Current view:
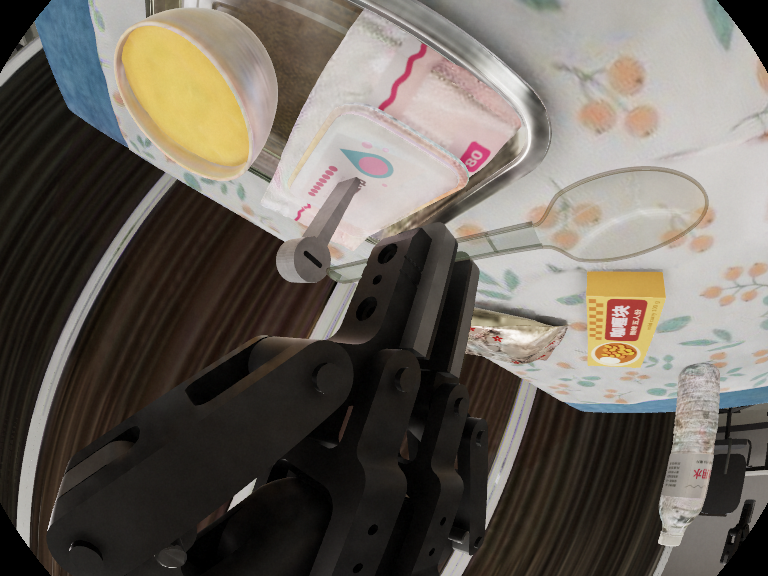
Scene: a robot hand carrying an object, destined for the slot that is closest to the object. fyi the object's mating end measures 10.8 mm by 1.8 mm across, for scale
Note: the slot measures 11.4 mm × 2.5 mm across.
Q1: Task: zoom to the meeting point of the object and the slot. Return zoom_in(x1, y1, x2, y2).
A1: zoom_in(290, 220, 390, 320)
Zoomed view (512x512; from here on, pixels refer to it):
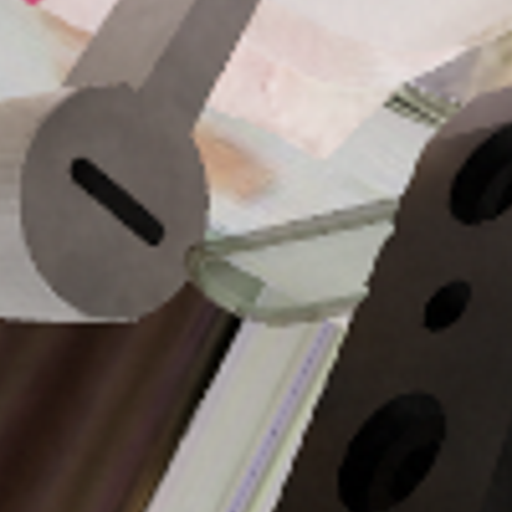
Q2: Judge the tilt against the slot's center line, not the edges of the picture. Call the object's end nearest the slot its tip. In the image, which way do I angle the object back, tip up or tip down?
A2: Tip up
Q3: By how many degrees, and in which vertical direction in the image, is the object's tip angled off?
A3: 8° down
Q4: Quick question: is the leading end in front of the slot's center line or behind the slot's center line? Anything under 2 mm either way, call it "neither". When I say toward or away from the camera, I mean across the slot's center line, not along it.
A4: behind
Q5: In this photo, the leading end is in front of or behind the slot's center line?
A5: behind
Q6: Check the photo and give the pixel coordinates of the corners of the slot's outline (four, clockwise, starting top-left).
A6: [79, 150], [168, 227], [156, 251], [65, 174]
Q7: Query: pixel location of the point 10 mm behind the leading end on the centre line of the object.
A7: [282, 275]
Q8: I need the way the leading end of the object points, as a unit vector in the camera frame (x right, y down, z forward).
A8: [-0.72, 0.11, 0.69]
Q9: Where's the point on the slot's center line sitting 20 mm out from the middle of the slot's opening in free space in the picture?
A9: [273, 192]
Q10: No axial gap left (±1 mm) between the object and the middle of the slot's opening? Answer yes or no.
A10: no
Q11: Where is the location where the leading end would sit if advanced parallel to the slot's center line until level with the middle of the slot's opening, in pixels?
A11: [163, 292]
